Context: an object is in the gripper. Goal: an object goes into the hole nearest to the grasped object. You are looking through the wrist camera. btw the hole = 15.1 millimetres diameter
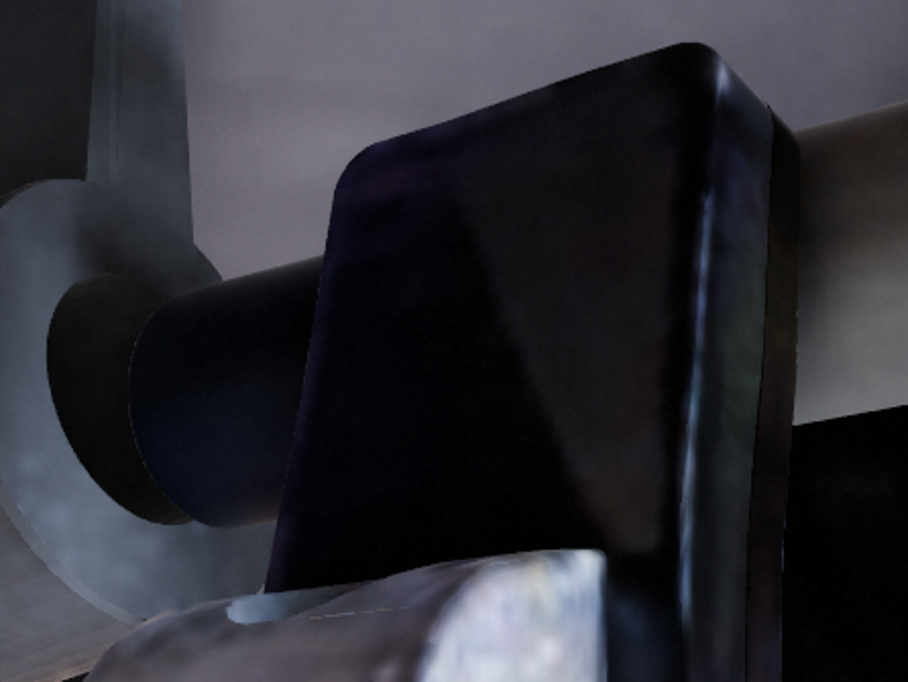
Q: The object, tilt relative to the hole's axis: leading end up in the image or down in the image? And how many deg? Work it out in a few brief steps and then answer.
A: Leading end at (211, 409)
30 mm back along its center line: (663, 308)
If it were straight, that would be at (662, 227)
The difference has a component of 73.9 px down in the image
At about 19.38 px/mm, that's 73.9 / 19.38 = 3.8 mm
Its tail end leans asin(3.8 / 30) = 7° that way, so its leading end points up in the image
=> Up, 7°
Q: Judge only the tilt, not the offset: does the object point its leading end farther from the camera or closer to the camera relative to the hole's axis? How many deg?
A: Farther, 6°
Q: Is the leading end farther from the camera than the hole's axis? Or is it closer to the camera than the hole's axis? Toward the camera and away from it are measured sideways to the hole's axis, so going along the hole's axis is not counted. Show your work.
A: Leading end at (211, 409), hole at (144, 397)
Gap along the axis ≈ 1.9 mm
Pushed straight in, it lands at (186, 420)
Its miss has a component of 29.9 px farther from the camera
Scale that way ≈ 10.53 px/mm
Offset = 29.9 / 10.53 = 2.8 mm
=> Farther
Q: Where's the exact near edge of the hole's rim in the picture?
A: (62, 429)
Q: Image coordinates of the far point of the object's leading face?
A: (282, 381)
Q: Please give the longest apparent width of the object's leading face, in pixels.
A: 243 px
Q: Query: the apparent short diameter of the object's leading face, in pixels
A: 162 px
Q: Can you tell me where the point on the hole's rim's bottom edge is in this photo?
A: (196, 519)
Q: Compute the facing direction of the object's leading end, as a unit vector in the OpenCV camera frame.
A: [-0.88, 0.20, 0.44]
